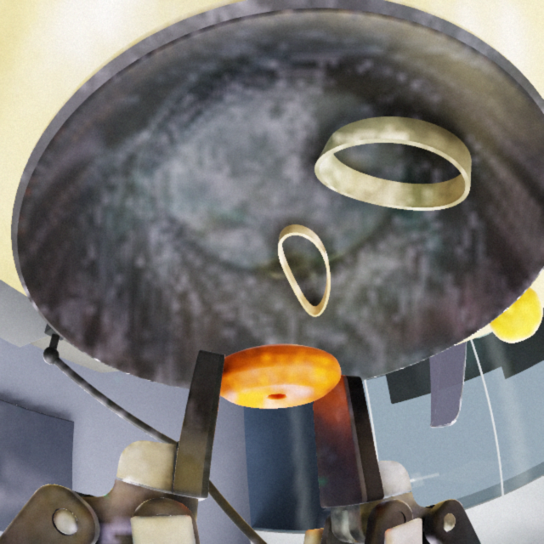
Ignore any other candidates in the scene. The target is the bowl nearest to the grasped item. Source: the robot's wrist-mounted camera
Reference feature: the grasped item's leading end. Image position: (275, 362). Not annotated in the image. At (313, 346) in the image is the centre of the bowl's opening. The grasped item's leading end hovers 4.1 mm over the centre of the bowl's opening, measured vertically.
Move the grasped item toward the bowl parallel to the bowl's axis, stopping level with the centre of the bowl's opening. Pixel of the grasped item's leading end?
(274, 350)

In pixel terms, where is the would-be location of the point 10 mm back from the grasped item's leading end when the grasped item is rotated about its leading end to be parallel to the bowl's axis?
(278, 393)

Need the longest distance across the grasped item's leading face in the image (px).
104

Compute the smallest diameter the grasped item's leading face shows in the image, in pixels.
39

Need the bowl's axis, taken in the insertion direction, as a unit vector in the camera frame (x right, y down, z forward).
[-0.07, -0.82, 0.57]

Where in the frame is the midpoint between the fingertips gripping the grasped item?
(276, 378)

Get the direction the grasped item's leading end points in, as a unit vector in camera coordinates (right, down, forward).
[-0.05, -0.74, 0.67]

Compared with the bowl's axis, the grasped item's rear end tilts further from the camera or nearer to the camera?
nearer

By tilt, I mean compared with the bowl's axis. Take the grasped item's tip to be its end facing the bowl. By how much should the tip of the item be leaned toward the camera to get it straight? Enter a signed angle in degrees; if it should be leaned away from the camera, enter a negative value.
7°

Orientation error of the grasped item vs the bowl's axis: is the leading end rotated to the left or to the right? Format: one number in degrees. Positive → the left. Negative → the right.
0

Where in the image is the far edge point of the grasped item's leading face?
(280, 379)

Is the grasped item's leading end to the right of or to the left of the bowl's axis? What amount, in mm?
12 mm left

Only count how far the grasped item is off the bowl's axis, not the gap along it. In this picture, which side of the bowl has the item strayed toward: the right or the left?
It has strayed toward the left.

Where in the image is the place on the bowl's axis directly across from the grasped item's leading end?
(315, 358)

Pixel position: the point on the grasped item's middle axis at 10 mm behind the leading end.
(277, 392)
